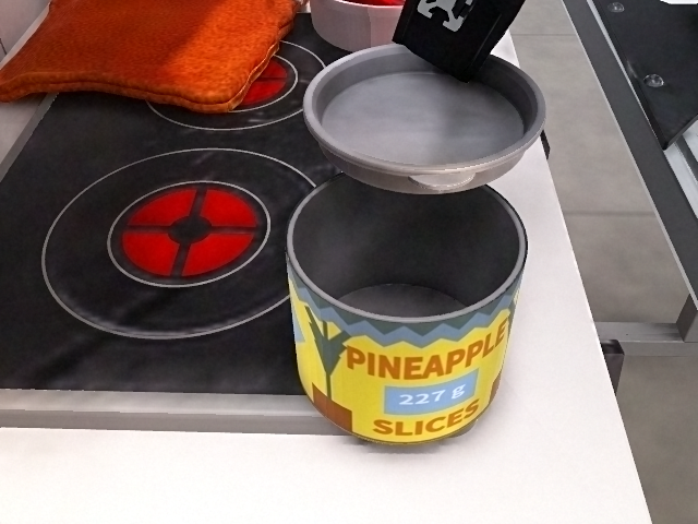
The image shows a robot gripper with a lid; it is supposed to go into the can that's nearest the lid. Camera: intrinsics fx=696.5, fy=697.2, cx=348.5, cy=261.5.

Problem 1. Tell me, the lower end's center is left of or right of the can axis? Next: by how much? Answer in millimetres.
Right, 2.7 mm

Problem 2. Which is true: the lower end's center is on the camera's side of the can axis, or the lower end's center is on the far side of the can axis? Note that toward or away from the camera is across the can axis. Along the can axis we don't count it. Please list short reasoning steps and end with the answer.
Lower end at (421, 129), can at (405, 232)
Gap along the axis ≈ 13.3 mm
Pushed straight in, it lands at (418, 168)
Its miss has a component of 64.3 px away from the camera
Scale that way ≈ 2.27 px/mm
Offset = 64.3 / 2.27 = 28.3 mm
So: Far side

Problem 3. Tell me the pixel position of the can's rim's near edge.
(399, 316)

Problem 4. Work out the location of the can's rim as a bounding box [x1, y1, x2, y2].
[292, 165, 518, 317]

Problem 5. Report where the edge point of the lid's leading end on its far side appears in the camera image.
(424, 76)

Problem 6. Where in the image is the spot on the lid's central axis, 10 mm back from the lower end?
(423, 97)

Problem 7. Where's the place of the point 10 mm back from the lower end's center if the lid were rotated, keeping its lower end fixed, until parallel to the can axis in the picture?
(423, 97)
